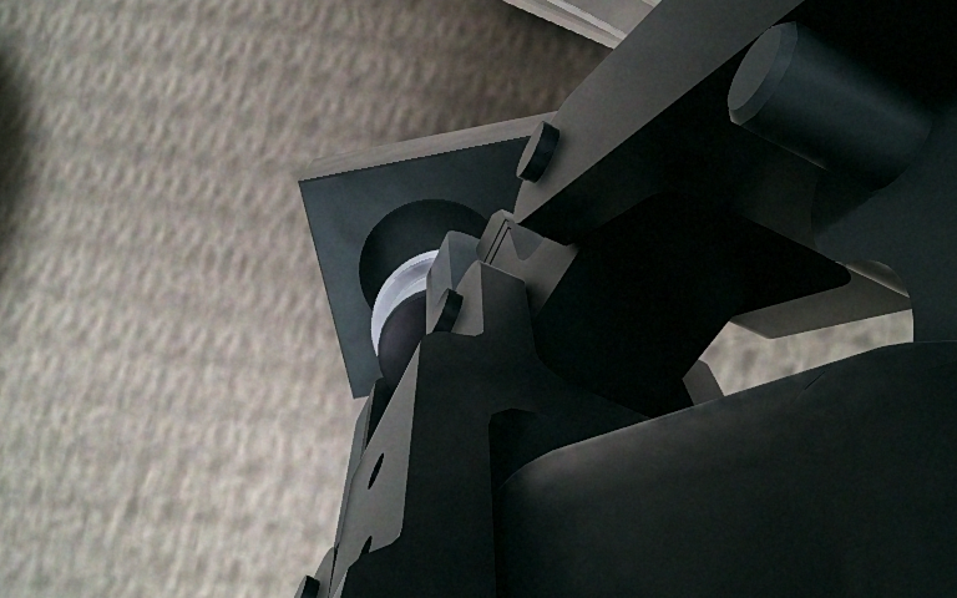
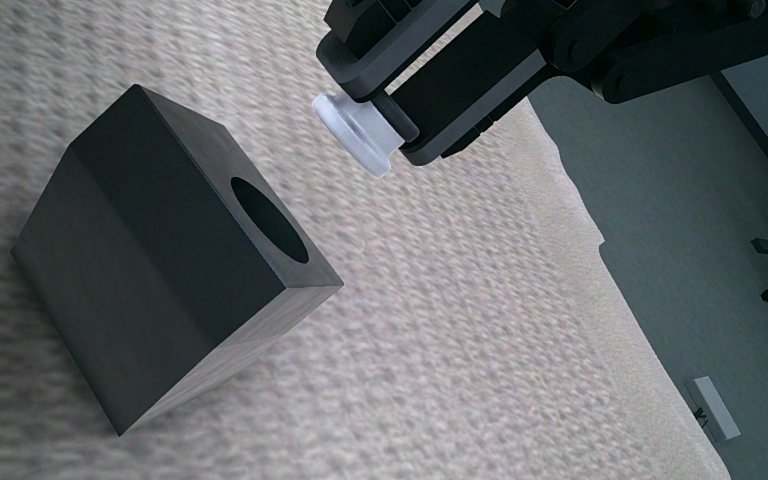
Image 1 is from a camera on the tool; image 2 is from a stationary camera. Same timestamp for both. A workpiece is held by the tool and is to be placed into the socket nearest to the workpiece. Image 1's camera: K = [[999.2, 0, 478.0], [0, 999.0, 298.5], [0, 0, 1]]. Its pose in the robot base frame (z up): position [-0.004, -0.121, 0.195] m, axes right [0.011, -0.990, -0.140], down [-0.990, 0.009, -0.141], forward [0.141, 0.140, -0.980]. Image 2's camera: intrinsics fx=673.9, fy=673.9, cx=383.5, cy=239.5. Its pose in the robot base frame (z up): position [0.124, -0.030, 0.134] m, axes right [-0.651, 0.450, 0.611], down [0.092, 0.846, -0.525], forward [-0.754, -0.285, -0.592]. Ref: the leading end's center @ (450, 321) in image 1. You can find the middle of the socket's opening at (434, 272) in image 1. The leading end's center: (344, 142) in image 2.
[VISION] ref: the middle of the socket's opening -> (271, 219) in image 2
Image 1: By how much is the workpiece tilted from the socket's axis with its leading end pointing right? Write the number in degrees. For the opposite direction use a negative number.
-1
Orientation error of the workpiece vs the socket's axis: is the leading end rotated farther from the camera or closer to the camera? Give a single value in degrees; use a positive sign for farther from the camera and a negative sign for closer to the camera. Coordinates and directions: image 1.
1
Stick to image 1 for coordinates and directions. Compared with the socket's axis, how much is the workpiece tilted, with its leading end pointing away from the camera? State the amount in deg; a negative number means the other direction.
1
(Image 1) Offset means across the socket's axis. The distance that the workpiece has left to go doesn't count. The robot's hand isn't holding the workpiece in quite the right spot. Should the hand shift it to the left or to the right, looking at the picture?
It should shift it to the left.
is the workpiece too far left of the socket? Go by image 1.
no
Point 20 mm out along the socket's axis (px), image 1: (431, 311)
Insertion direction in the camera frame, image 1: [-0.02, -0.32, 0.95]
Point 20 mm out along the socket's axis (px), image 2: (336, 163)
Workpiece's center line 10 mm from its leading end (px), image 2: (377, 112)
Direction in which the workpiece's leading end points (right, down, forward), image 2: [-0.75, 0.65, 0.14]
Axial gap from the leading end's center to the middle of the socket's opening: 24 mm
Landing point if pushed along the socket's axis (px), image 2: (265, 211)
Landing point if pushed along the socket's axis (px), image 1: (450, 273)
